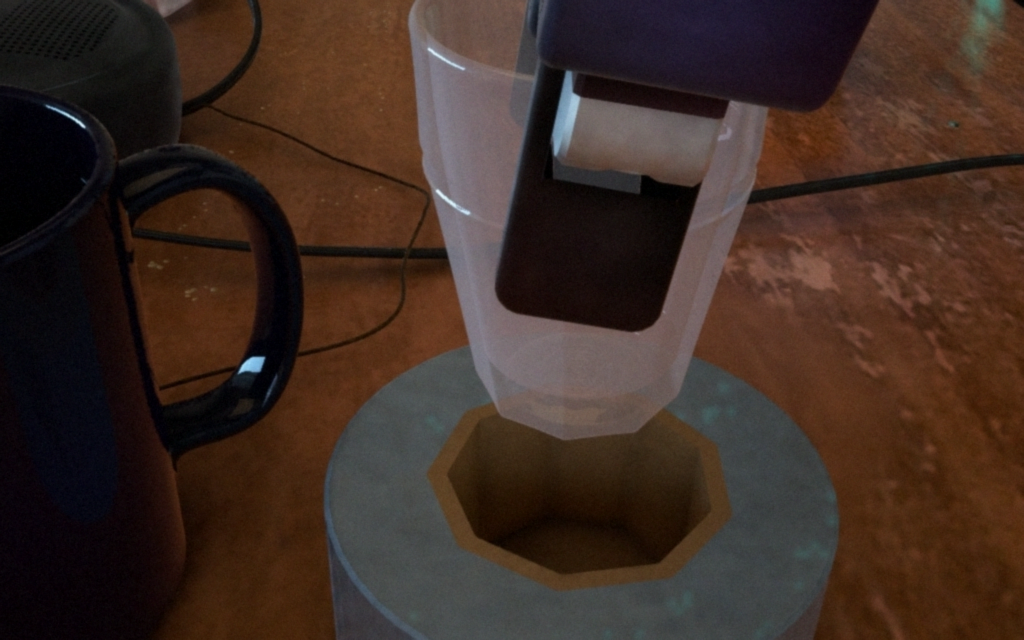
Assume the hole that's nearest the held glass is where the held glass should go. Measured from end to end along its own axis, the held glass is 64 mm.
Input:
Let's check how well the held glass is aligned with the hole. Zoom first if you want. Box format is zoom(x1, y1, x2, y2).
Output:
zoom(270, 50, 860, 640)
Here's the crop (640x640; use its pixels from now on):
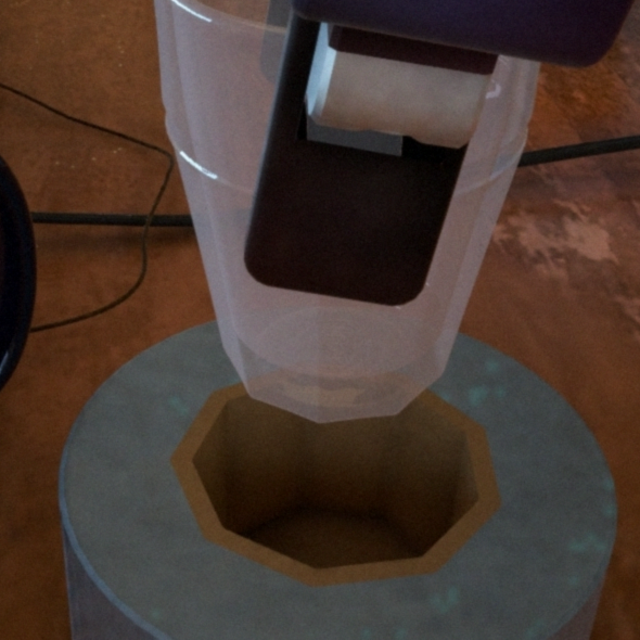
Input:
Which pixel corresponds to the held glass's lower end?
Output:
(334, 354)
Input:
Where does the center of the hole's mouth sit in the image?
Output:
(336, 462)
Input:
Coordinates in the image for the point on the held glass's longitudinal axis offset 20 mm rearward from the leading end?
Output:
(339, 247)
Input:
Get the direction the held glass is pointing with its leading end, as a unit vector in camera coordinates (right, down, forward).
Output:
[0.00, 0.81, 0.58]
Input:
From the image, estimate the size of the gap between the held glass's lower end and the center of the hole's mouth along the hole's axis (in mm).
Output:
23
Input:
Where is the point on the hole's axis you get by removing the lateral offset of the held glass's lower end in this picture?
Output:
(344, 351)
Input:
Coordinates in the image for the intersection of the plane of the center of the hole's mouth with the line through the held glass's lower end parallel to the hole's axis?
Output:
(326, 466)
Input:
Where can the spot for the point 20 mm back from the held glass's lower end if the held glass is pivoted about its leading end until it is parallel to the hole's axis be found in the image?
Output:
(342, 245)
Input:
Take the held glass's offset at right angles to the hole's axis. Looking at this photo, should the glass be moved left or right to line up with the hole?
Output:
It should be moved right.
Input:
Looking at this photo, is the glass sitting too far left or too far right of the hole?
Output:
It's sitting too far left.
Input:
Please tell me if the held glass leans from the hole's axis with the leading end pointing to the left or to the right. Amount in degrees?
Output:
1° right
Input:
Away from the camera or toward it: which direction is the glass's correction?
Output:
Away from the camera.
